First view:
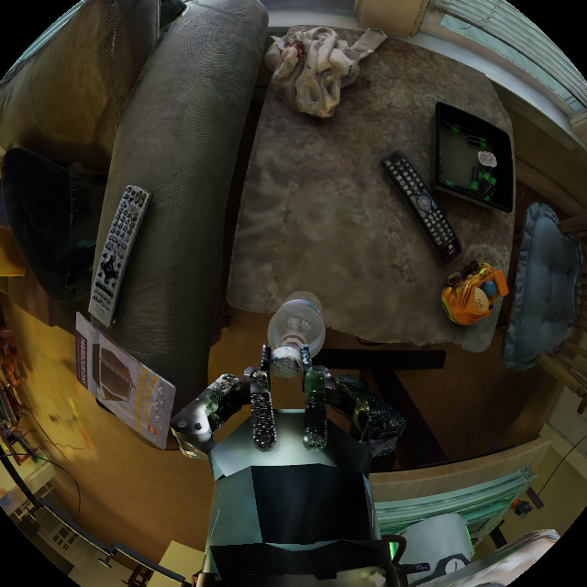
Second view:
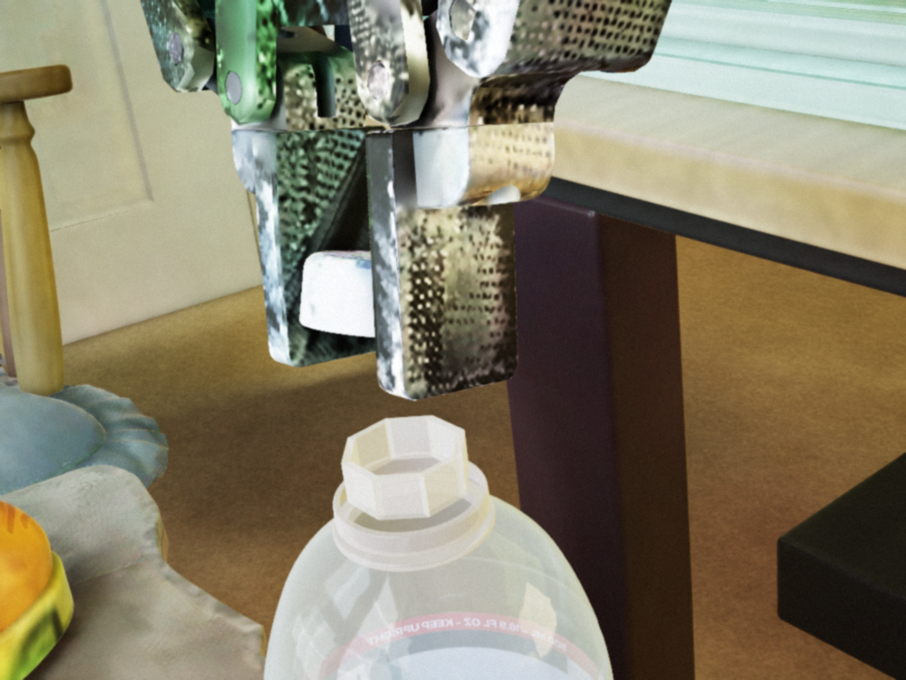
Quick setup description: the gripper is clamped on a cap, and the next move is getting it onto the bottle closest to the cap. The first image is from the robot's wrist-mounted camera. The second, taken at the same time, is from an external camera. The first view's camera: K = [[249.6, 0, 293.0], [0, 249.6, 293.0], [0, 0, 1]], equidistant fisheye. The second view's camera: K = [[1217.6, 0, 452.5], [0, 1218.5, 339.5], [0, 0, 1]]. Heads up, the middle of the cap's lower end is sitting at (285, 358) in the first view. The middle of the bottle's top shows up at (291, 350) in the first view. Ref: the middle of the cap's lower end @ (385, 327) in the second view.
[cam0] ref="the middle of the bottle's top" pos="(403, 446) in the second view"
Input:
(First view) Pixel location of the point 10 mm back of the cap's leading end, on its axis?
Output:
(286, 367)
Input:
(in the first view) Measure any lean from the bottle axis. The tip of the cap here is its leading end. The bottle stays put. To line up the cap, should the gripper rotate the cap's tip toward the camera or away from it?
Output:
Rotate the tip 17.1° away from the camera.
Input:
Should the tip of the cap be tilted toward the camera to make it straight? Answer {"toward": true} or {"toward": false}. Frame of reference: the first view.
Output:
{"toward": false}
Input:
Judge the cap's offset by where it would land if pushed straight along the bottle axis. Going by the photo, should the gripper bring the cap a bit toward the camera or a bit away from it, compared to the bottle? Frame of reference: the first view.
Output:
A bit away from the camera, 1.2 mm.
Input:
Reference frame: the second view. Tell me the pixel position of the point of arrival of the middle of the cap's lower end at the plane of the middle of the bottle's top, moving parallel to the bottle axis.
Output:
(404, 456)
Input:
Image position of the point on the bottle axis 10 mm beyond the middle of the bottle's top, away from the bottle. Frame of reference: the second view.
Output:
(395, 393)
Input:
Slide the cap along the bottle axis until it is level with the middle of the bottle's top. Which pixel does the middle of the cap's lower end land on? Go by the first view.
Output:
(288, 348)
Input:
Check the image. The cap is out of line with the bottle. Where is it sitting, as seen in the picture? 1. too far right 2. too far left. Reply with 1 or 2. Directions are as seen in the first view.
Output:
2
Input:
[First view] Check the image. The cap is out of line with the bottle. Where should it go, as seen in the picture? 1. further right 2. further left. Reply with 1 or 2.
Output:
1
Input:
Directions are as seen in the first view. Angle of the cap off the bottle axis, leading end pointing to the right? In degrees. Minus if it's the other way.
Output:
-11.6
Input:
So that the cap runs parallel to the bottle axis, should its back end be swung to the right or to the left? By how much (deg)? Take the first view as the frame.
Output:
left, 11.6 degrees
